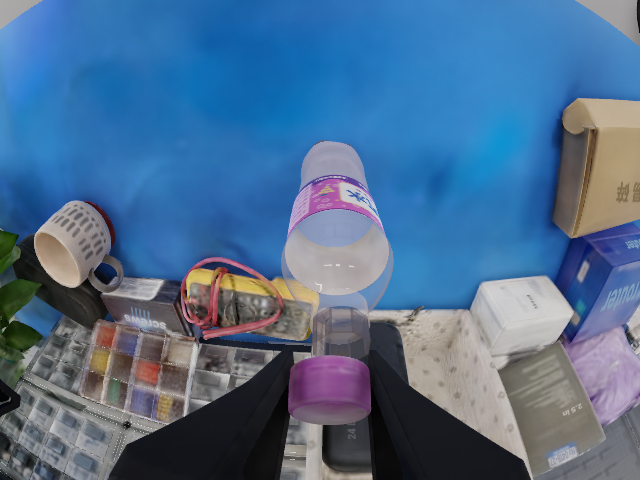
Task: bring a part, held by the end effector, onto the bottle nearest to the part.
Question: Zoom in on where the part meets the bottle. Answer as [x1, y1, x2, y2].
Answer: [250, 330, 390, 470]
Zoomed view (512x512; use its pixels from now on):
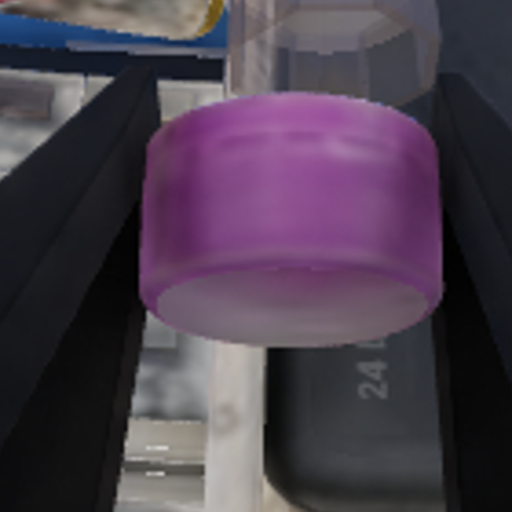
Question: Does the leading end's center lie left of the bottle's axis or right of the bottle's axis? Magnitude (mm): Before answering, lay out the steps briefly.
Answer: Leading end at (291, 160), bottle at (333, 67)
Gap along the axis ≈ 12.0 mm
Pushed straight on, it lands at (290, 69)
Its miss has a component of 42.5 px left
Scale that way ≈ 9.05 px/mm
Offset = 42.5 / 9.05 = 4.7 mm
Answer: Left, 4.7 mm
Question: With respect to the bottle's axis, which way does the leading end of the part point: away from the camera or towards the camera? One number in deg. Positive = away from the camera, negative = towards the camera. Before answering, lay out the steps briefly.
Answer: If it were straight, the part would be seen about 59° from end-on
It's seen about 64° from end-on
Its tail end leans 64 - 59 = 5° away from the camera, so its leading end points towards the camera
Answer: -5
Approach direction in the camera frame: [0.01, -0.54, 0.84]
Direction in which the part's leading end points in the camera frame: [0.02, -0.62, 0.79]
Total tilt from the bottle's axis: 5°
